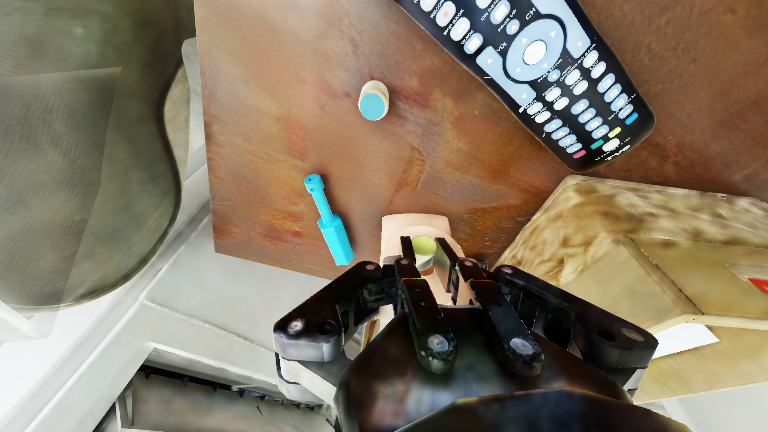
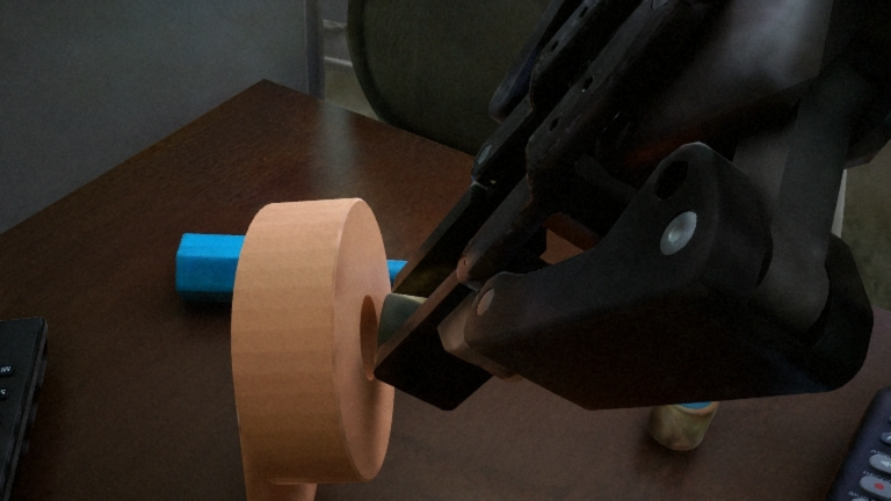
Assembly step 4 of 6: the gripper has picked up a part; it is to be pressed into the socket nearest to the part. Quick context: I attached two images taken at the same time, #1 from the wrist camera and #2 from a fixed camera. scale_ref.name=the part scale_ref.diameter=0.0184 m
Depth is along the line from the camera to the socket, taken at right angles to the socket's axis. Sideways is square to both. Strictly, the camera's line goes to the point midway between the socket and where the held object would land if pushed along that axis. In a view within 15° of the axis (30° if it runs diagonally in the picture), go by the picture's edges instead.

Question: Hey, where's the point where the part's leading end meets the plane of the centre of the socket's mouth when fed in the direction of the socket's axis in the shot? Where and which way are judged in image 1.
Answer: (419, 261)
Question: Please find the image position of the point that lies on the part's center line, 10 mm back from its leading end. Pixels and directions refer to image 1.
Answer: (421, 252)
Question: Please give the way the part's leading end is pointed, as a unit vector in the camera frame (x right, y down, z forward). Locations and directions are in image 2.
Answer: [-0.99, -0.14, 0.03]
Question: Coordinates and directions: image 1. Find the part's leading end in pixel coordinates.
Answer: (419, 260)
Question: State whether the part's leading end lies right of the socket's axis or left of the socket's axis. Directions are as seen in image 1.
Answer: Left
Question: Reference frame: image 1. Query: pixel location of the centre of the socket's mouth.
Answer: (423, 262)
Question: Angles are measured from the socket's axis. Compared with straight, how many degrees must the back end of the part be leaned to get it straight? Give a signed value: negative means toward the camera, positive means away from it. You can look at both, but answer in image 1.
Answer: -12.1°
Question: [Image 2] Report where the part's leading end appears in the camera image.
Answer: (381, 330)
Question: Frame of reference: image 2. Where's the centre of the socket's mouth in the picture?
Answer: (369, 337)
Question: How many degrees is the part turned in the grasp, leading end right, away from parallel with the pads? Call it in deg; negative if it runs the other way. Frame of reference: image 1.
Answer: -0.3
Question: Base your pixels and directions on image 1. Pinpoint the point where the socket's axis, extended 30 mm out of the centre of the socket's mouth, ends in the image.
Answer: (429, 245)
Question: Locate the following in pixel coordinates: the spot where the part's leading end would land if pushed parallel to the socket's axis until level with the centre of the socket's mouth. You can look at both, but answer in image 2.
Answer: (372, 331)
